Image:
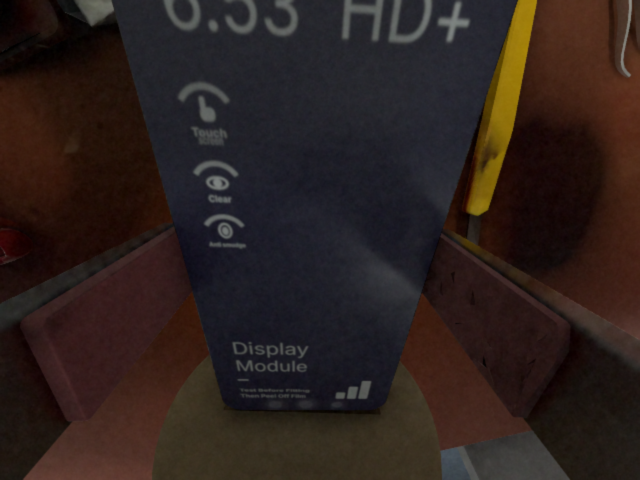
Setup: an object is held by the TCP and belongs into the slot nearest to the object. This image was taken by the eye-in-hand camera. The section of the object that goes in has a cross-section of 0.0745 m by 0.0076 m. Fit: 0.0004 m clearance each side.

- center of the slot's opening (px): (303, 403)
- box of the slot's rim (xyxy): [224, 393, 378, 414]
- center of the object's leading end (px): (305, 402)
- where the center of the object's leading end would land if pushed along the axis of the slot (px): (304, 407)
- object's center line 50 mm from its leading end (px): (307, 332)
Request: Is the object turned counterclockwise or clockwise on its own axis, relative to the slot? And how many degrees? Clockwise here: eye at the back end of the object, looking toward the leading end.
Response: counterclockwise, 1°
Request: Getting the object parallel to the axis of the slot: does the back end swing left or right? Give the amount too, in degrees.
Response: right, 1°
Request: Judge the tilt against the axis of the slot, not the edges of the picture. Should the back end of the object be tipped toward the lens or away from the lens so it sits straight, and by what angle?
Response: Away from the lens, 7°
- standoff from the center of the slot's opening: 3.6 mm
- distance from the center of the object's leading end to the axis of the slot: 2.0 mm
